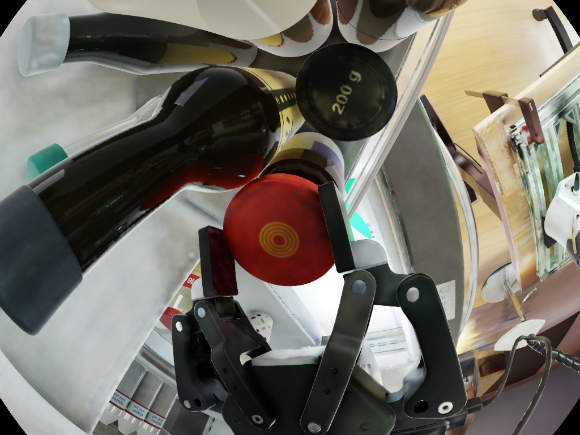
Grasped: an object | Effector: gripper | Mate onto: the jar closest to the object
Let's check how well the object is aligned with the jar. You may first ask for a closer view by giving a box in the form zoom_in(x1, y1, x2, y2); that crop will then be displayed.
zoom_in(160, 120, 360, 320)
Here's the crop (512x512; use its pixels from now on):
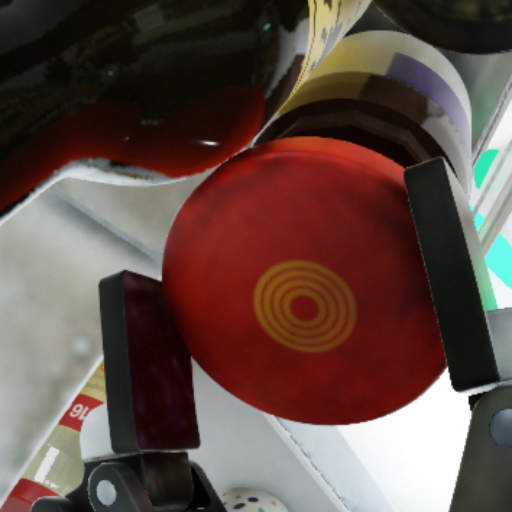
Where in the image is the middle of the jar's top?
(343, 219)
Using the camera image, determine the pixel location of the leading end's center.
(316, 282)
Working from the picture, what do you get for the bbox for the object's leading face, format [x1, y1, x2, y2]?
[178, 136, 467, 400]
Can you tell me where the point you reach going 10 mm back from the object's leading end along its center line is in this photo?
(305, 305)
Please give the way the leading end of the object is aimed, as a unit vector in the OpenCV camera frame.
[0.19, -0.42, 0.89]
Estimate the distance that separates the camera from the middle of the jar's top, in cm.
16.3 cm
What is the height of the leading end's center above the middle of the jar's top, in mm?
37.5 mm
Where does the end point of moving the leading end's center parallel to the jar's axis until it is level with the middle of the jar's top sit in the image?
(350, 202)
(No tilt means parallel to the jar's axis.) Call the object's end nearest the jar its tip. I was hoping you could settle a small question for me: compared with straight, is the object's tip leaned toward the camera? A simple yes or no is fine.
No
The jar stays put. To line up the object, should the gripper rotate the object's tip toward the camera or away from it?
Rotate the tip 6.9° toward the camera.
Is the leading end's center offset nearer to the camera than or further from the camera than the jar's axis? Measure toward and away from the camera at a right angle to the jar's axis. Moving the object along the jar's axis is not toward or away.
nearer
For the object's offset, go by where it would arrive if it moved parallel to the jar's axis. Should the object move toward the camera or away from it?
away
